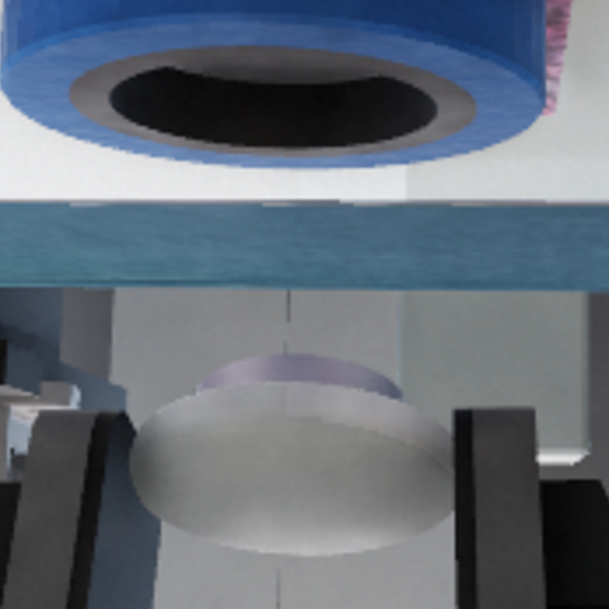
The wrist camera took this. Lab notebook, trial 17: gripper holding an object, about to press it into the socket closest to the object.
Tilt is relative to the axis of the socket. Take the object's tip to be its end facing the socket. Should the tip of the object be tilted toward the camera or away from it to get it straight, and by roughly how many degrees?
Toward the camera, 23°
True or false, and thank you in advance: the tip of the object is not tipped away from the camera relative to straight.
False
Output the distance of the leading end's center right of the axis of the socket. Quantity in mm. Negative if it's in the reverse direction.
3
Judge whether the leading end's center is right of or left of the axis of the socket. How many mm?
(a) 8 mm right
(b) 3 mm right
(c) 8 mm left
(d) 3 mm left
b
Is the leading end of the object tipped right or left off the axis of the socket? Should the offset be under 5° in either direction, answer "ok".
ok
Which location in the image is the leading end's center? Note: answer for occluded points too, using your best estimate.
x=300, y=406
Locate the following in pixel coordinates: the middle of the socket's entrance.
x=274, y=108
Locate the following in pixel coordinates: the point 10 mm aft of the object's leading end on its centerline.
x=294, y=510
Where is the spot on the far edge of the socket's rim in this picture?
x=274, y=148
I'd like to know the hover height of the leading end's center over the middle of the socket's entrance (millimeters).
27 mm
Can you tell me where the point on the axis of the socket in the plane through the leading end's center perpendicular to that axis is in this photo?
x=264, y=405
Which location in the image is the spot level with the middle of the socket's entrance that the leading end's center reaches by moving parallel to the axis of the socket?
x=308, y=109
